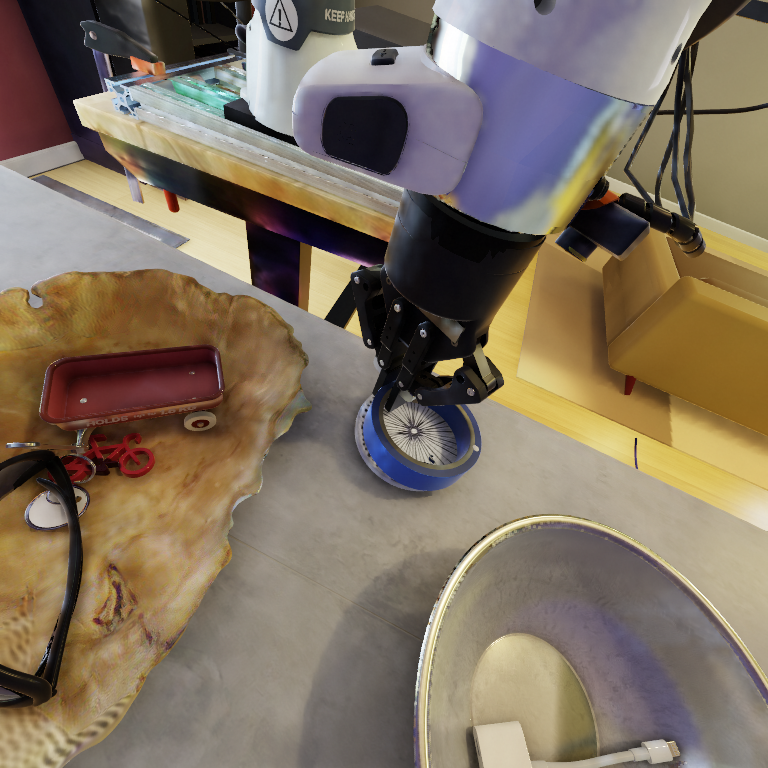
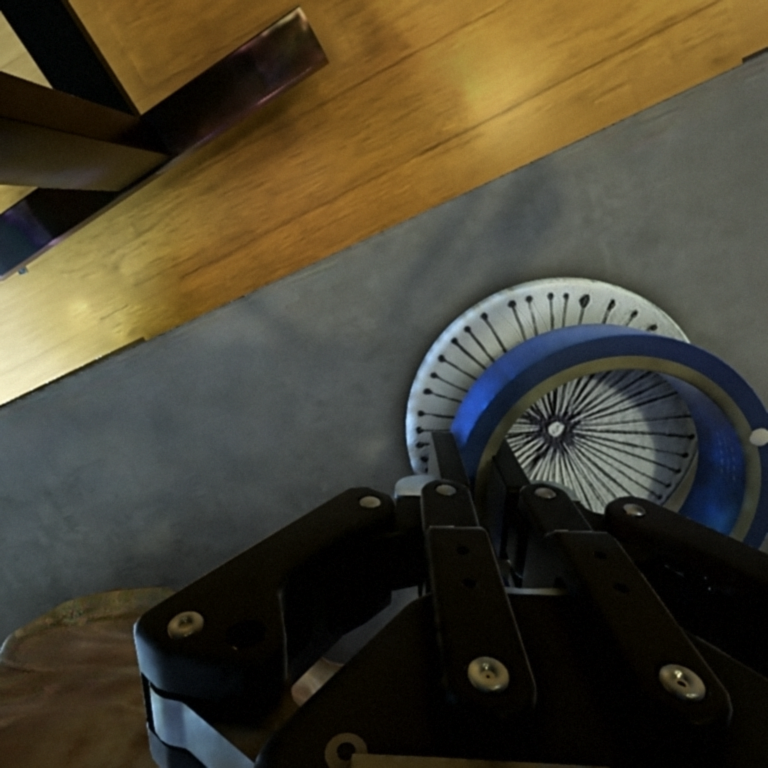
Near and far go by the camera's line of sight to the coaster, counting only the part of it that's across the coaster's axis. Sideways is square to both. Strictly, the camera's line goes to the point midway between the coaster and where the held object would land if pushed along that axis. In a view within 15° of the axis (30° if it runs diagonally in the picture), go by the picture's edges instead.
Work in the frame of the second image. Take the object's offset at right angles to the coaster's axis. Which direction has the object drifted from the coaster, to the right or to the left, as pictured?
It has drifted to the right.
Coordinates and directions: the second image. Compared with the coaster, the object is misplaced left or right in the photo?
Right
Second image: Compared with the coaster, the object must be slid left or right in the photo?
Left
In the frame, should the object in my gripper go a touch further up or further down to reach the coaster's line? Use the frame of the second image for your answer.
up
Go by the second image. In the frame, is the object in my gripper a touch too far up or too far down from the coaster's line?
down
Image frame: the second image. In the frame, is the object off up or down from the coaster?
down
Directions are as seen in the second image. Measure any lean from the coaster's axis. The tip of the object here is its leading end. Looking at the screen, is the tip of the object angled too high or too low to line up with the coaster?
Too low
